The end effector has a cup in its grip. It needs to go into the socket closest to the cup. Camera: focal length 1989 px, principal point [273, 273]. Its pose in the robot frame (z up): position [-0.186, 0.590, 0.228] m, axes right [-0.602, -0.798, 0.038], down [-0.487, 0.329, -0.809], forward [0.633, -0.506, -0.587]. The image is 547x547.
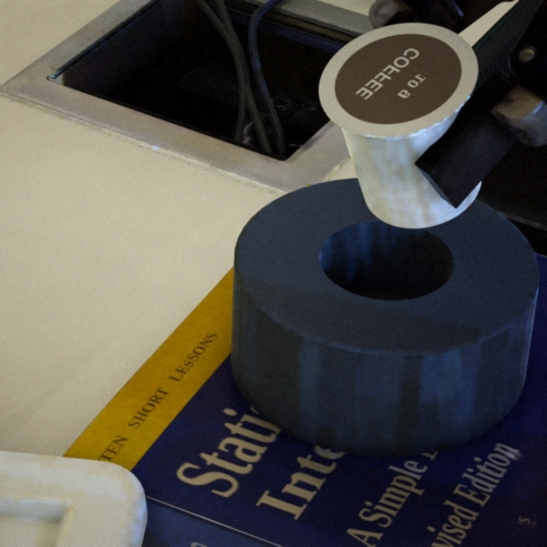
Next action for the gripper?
Tilt the cup's tail end 13° to the right and 14° further from the camera, pivoting on its leading end. Move the cup 0.94 cm to the left and 1.24 cm further from the camera. Then guide it straight in.
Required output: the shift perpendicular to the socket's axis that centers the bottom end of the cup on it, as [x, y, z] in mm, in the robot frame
[15.4, -1.6, 0.0]
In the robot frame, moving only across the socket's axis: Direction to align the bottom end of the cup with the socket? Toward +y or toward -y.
-y
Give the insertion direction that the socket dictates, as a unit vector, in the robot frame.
[0.00, 0.00, -1.00]
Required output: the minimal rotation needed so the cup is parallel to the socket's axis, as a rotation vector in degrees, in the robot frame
[19, 1, 0]
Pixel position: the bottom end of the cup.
[422, 185]
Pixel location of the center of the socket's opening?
[386, 259]
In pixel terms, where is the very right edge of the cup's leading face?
[482, 181]
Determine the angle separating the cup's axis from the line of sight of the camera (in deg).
45°
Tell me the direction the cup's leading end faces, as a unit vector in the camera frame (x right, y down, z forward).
[0.21, 0.65, 0.73]
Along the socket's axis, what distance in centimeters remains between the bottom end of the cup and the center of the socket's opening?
3.83 cm
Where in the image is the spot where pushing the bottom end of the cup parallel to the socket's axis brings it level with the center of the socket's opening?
[413, 284]
